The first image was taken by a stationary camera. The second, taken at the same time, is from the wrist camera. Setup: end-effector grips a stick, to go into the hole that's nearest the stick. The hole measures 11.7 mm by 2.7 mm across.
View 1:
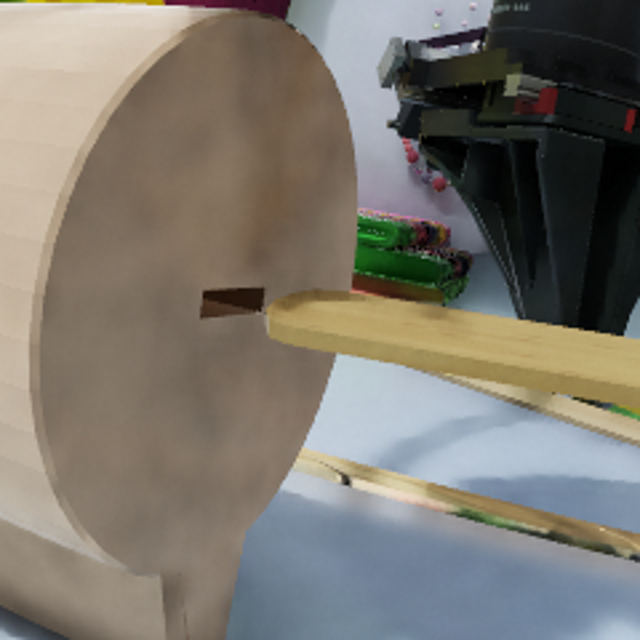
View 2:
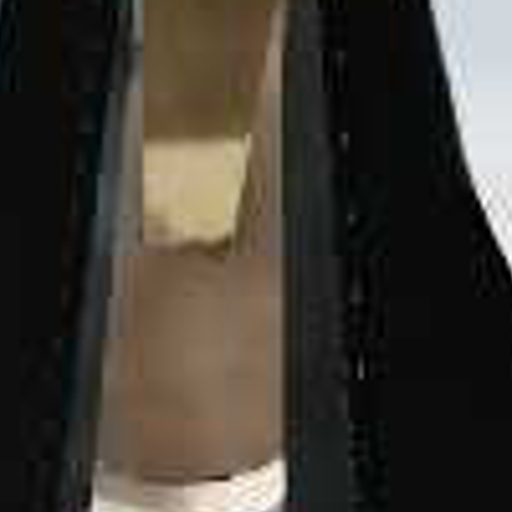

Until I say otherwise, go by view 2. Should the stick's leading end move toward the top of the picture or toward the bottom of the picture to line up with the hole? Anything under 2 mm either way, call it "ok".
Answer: ok
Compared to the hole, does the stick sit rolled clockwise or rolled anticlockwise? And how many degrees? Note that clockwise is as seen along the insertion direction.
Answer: 15° anticlockwise
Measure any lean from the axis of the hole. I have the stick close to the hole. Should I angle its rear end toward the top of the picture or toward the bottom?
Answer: Top
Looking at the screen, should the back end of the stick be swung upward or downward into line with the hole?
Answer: upward
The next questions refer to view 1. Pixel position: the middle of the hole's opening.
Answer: (234, 301)
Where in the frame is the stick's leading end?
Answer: (275, 309)
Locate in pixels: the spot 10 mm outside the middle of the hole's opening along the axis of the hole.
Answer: (320, 321)
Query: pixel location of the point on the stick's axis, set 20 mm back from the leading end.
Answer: (468, 342)
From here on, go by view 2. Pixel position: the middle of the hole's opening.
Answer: (185, 240)
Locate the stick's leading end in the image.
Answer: (189, 232)
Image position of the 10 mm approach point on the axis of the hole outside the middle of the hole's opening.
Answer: (187, 218)
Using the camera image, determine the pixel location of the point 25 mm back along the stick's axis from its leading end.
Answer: (193, 181)
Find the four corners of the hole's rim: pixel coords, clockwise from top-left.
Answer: (144, 218), (231, 241), (226, 262), (138, 239)
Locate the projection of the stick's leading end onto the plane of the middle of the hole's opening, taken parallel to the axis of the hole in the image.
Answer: (187, 243)
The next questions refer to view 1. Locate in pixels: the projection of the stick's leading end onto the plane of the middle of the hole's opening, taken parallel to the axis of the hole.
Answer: (232, 299)
